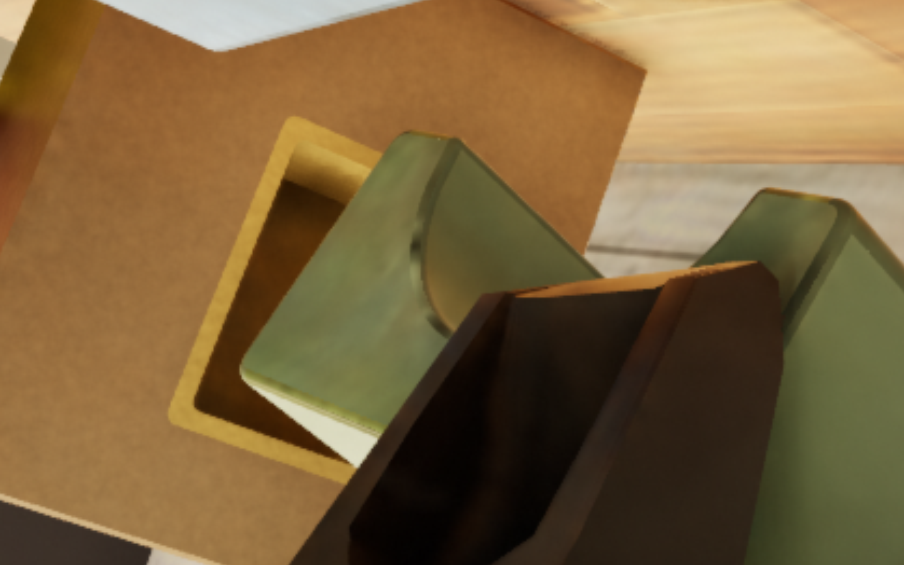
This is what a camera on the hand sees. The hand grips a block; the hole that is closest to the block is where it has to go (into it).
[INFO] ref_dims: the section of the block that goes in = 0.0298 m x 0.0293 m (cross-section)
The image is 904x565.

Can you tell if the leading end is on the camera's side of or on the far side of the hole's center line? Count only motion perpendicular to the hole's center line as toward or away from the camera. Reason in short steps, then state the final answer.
Leading end at (414,328), hole at (371,320)
Gap along the axis ≈ 28.6 mm
Pushed straight in, it lands at (314,313)
Its miss has a component of 56.9 px towards the camera
Scale that way ≈ 8.17 px/mm
Offset = 56.9 / 8.17 = 7.0 mm
=> camera's side

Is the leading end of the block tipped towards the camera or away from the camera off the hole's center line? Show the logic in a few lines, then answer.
Leading end at (414,328)
50 mm back along its center line: (772,440)
If it were straight, that would be at (678,368)
The difference has a component of 112.9 px away from the camera
At about 11.0 px/mm, that's 112.9 / 11.0 = 10.3 mm
Its rear end leans asin(10.3 / 50) = 12° that way, so its leading end points towards the camera
=> towards

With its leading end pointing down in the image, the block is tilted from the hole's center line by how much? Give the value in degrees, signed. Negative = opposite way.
-5

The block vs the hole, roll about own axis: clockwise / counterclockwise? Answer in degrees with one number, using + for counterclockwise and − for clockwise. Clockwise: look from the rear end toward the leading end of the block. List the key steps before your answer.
Across its leading end, its midline runs from (333,451) to (490,211)
Matched to the hole, that would run from (360,465) to (465,194)
So it's rolled about 14° clockwise
=> -14

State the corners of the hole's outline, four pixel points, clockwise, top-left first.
(296,136), (535,240), (444,498), (190,408)

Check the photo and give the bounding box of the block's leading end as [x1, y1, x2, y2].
[228, 124, 575, 525]

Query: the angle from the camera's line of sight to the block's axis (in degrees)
36 deg

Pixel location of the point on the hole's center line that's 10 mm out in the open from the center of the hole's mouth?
(405,325)
